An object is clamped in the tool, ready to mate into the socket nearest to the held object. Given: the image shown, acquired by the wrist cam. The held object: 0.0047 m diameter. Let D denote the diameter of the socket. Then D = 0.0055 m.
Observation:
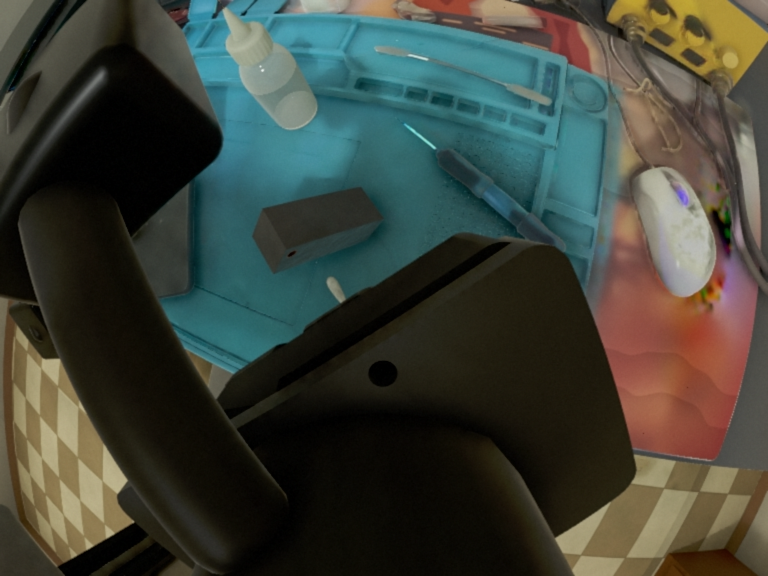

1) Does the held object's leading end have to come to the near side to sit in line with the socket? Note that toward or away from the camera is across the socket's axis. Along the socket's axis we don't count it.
No
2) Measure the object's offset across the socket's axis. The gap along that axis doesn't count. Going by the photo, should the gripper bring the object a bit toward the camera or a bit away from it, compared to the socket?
A bit away from the camera, 12.8 mm.
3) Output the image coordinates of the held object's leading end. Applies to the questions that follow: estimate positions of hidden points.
(328, 277)
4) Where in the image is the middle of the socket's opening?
(291, 253)
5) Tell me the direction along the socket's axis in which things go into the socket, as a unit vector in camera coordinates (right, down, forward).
[-0.55, -0.82, 0.14]
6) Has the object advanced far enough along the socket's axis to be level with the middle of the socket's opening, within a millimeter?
No
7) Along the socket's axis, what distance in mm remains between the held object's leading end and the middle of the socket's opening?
24.0 mm
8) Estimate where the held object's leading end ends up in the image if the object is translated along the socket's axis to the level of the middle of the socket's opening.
(302, 235)
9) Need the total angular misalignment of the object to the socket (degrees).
2
